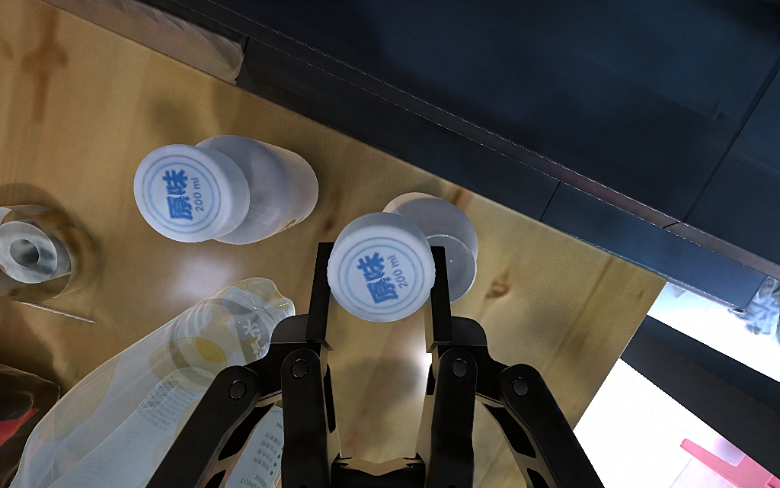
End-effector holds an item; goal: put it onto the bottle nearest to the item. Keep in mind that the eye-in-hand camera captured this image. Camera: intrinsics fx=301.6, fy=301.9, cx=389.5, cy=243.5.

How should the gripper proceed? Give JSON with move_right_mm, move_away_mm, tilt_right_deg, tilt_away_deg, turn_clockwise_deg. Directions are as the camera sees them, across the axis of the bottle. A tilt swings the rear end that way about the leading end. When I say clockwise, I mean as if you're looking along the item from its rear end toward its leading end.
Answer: {"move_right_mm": 21.4, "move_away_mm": 13.6, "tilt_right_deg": 3, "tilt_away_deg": -8, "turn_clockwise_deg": 0}
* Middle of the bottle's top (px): [438, 270]
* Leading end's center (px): [382, 259]
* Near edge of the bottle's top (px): [428, 233]
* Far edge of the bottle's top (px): [448, 304]
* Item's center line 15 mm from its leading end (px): [381, 275]
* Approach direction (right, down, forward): [-0.01, -0.20, 0.98]
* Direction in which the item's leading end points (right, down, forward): [-0.01, -0.35, 0.94]
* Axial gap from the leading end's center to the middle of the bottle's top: 6.0 mm
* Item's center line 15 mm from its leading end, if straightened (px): [381, 269]
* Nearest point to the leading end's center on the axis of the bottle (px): [441, 274]
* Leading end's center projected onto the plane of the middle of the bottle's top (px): [382, 255]
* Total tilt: 9 degrees
